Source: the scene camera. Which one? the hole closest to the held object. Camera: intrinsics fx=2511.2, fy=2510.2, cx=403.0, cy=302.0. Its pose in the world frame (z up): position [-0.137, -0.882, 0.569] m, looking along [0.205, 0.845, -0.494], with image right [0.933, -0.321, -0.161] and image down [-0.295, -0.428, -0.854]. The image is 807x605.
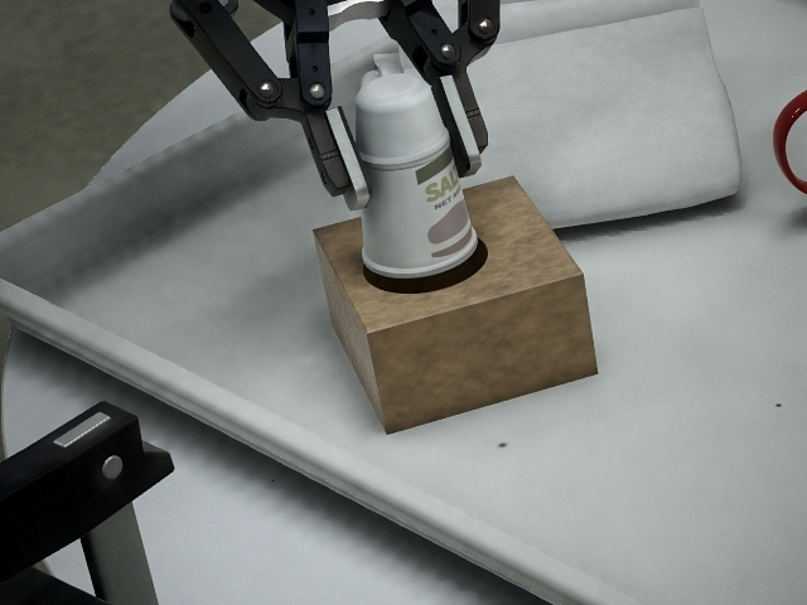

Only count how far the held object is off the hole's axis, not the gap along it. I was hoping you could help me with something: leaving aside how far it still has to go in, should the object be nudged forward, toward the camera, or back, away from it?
forward
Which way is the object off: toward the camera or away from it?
Away from the camera, 4.2 mm.
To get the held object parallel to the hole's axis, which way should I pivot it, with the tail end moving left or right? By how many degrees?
0°
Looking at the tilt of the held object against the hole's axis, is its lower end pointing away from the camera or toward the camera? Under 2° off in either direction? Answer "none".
none
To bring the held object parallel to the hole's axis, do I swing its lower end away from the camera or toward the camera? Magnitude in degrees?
0°
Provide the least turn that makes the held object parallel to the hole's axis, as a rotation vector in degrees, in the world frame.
[0, 0, 0]
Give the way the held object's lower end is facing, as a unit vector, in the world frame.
[-0.01, 0.00, -1.00]
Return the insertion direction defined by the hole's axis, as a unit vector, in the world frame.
[0.00, 0.00, -1.00]
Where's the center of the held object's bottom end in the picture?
[420, 249]
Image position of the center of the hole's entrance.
[425, 261]
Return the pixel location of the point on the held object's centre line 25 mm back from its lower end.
[410, 194]
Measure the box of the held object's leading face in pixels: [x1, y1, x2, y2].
[362, 221, 477, 279]
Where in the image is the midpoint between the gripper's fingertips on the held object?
[415, 190]
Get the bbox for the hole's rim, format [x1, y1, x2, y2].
[362, 229, 487, 293]
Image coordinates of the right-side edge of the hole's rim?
[487, 249]
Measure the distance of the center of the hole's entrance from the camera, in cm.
98.5 cm
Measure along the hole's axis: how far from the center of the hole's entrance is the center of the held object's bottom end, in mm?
3.1 mm
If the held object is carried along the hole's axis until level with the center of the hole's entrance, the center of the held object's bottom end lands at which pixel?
[421, 256]
